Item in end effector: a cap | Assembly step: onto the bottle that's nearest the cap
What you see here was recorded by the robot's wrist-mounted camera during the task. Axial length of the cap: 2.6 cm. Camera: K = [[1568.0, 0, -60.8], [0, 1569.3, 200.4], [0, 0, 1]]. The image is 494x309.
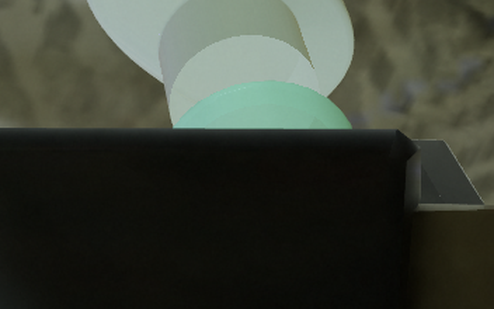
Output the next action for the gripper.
Shift the cap 2.9 mm toward the camera. Then slide it straight on.
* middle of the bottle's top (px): (244, 101)
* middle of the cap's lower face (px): (256, 164)
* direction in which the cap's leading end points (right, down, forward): [0.01, -0.57, 0.82]
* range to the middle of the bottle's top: 18.8 cm
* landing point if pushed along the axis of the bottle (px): (245, 122)
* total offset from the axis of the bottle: 3.0 mm
